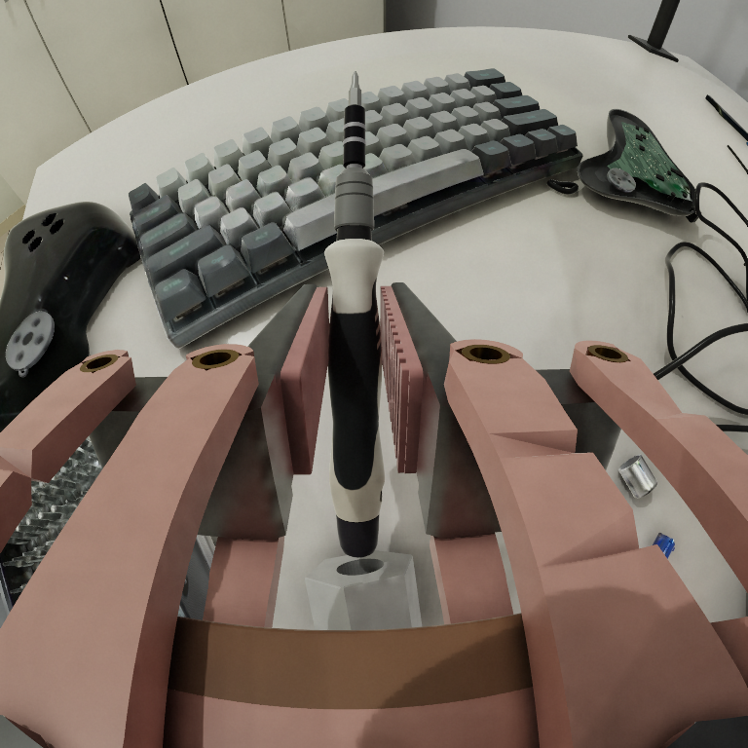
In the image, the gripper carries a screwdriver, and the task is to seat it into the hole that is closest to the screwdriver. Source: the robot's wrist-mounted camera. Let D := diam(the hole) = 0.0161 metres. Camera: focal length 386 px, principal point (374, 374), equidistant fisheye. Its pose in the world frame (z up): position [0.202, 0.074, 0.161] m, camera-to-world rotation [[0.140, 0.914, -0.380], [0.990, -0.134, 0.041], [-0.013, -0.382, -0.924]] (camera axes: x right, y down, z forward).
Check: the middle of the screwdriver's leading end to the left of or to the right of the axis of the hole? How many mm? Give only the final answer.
0 mm
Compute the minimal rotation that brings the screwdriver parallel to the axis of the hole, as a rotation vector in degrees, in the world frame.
[2, -16, 7]
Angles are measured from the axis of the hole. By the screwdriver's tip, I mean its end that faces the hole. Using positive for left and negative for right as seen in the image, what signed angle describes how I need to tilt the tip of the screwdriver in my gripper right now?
-6.0°
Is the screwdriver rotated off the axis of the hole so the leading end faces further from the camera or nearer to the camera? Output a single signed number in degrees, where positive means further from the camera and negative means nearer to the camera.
16.0
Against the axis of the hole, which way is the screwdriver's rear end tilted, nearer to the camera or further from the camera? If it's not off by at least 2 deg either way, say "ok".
Nearer
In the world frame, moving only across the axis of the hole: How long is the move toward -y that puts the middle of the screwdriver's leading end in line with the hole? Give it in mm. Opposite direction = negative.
0
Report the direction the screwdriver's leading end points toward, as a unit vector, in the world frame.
[0.87, -0.12, -0.48]
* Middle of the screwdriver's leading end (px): (358, 552)
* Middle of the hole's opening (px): (360, 566)
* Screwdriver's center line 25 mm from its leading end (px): (357, 482)
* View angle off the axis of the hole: 71.0 deg
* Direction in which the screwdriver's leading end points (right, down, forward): [0.01, 0.99, 0.11]
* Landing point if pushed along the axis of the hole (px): (361, 568)
